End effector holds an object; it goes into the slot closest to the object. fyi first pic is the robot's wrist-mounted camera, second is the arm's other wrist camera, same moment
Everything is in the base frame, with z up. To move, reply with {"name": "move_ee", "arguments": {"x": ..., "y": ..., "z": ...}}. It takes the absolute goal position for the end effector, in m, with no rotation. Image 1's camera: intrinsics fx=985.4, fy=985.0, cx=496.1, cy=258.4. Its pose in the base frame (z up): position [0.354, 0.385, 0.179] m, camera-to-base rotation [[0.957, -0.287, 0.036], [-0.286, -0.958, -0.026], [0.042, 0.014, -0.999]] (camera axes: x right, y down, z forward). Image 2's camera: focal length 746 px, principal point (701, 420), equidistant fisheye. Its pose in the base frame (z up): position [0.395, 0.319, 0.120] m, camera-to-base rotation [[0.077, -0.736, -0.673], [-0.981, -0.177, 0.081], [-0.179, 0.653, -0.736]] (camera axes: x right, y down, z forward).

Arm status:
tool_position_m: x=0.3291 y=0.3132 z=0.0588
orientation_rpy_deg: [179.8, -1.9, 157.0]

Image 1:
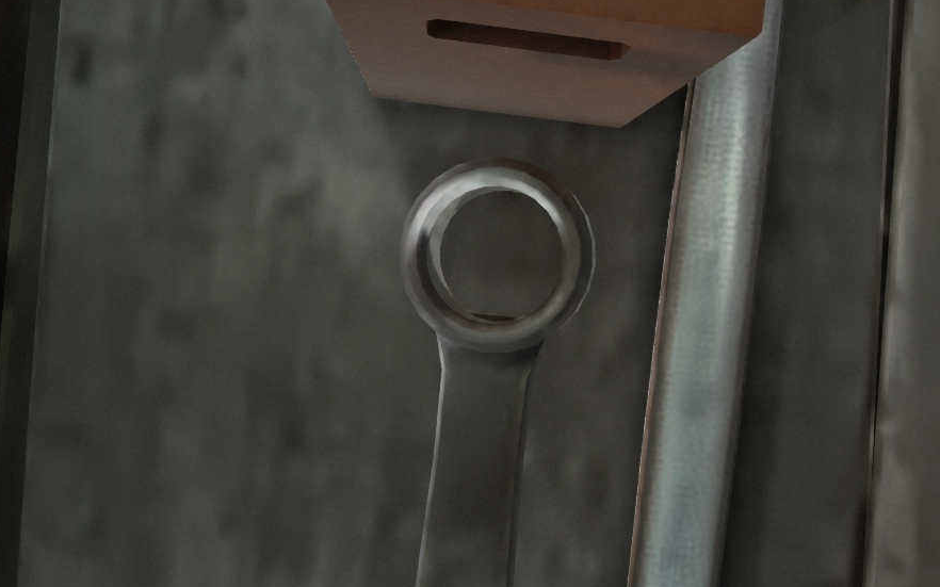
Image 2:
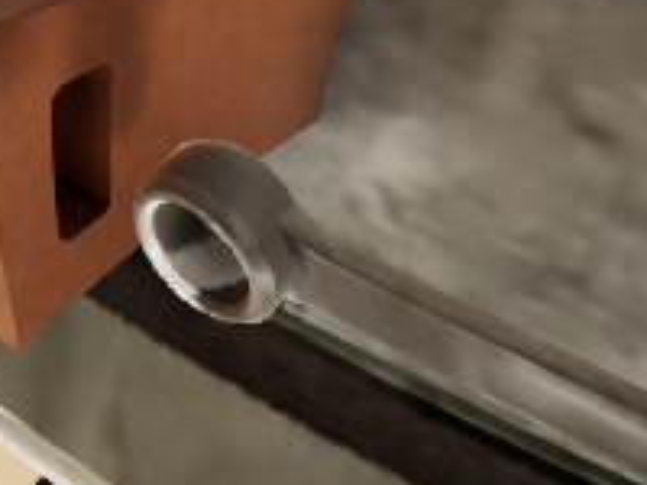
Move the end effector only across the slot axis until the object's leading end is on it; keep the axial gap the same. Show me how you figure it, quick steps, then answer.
Now at x=0.3291 y=0.3132 z=0.0588
Move by x=0.0004 y=-0.0002 z=0.0000
x: 0.3291 + 0.0004 = 0.3295
y: 0.3132 - 0.0002 = 0.3130
z: 0.0588 + 0.0000 = 0.0588
=> {"name": "move_ee", "arguments": {"x": 0.3295, "y": 0.3130, "z": 0.0588}}
